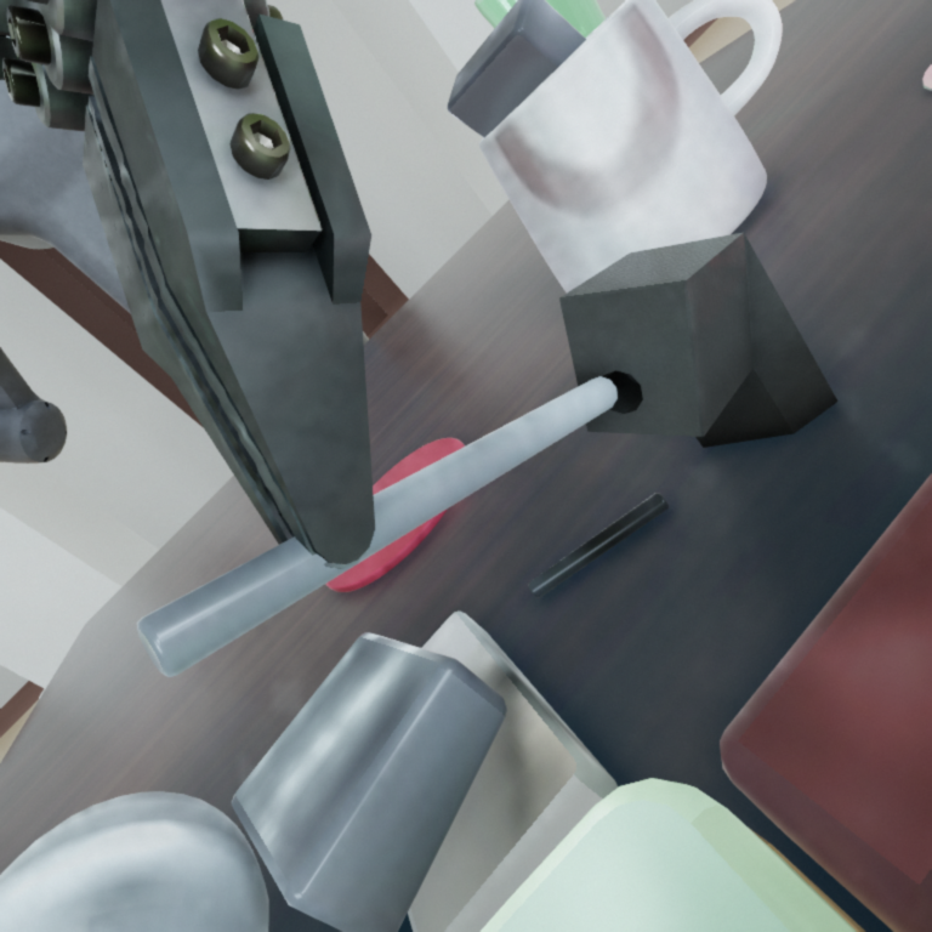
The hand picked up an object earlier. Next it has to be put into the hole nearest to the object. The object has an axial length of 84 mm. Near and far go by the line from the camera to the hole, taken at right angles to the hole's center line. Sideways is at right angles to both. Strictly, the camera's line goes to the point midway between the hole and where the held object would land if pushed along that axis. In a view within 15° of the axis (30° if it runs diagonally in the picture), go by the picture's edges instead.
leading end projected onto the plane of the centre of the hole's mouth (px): (608, 387)
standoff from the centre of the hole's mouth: 2.0 mm

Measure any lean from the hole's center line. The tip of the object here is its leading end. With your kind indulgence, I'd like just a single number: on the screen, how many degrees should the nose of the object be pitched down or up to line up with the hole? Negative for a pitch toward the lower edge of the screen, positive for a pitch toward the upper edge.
+7.9°

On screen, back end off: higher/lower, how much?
Higher, 7.9°
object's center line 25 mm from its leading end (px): (525, 437)

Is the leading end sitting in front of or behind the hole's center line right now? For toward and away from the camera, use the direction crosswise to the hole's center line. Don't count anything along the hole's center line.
behind

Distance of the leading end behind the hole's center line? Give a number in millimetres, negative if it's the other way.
1.0
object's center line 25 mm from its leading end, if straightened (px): (535, 456)

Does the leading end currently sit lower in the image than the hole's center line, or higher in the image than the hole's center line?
higher
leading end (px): (604, 392)
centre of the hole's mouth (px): (620, 392)
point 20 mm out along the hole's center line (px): (569, 442)
